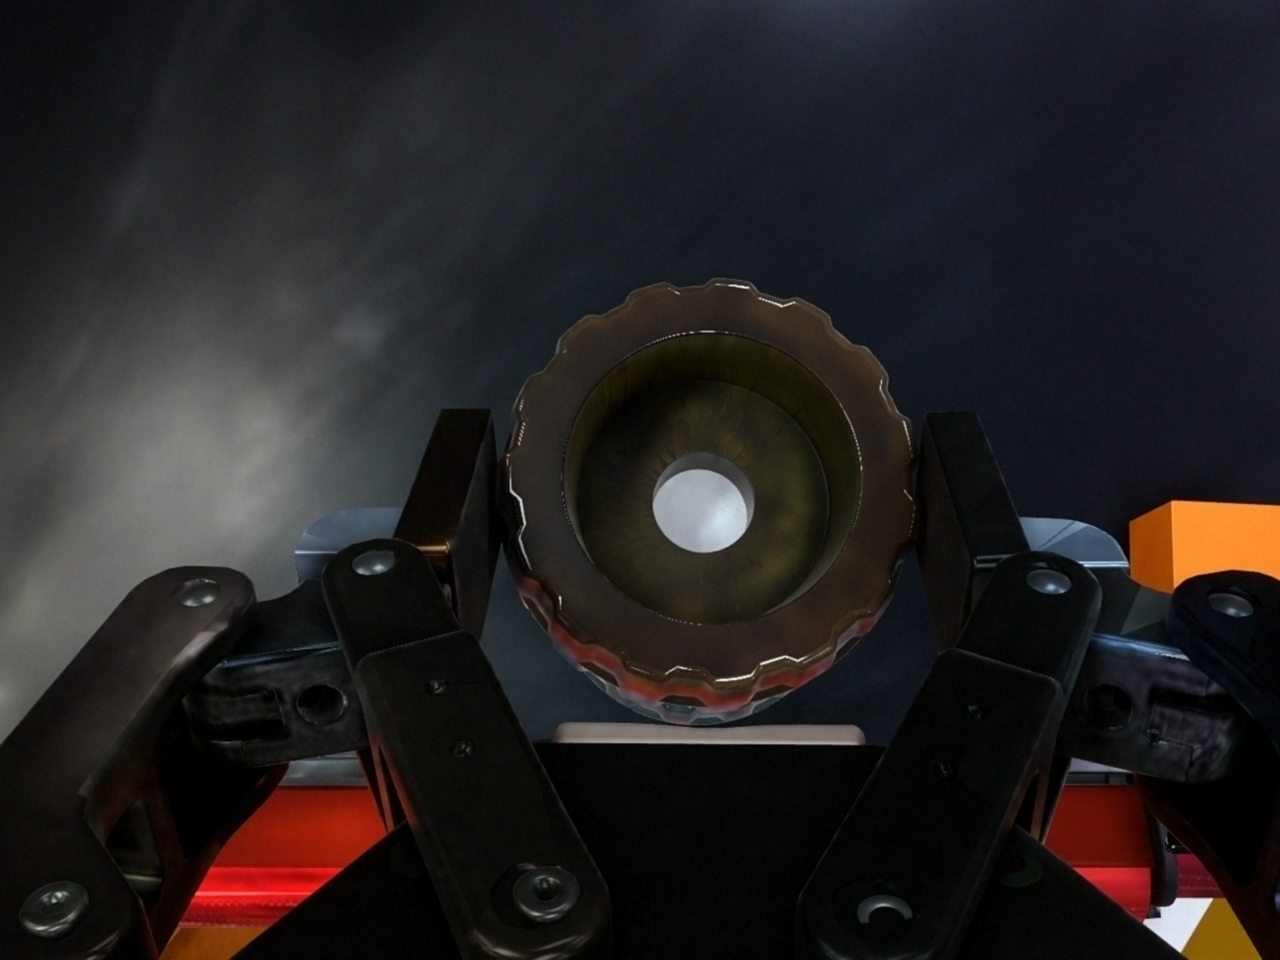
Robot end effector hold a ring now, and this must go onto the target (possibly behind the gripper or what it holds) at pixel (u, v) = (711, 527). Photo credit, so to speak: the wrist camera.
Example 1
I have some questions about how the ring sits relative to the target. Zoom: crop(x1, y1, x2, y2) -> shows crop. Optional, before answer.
crop(420, 280, 970, 830)
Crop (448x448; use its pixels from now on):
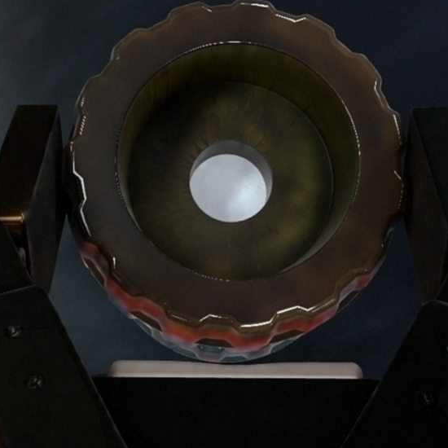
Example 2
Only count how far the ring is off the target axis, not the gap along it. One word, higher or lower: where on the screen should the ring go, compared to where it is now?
lower
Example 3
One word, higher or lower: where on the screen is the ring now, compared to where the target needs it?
higher
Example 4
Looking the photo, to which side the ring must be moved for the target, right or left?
Right
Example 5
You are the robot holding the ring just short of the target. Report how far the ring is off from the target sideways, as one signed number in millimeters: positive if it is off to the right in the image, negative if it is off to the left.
-2 mm
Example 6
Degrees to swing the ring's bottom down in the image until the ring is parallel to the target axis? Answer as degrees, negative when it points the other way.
-2
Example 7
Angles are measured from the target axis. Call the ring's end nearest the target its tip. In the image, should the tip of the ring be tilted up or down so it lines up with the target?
up
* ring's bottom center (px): [227, 193]
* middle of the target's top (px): [237, 201]
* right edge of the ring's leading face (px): [384, 193]
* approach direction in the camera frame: [-0.02, 0.18, 0.98]
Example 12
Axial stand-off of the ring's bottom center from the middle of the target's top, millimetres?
Unclear when looking along the axis: roughly 0 to 13 mm. A side view would help.
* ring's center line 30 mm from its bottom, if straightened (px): [238, 165]
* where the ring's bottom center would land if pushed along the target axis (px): [225, 197]
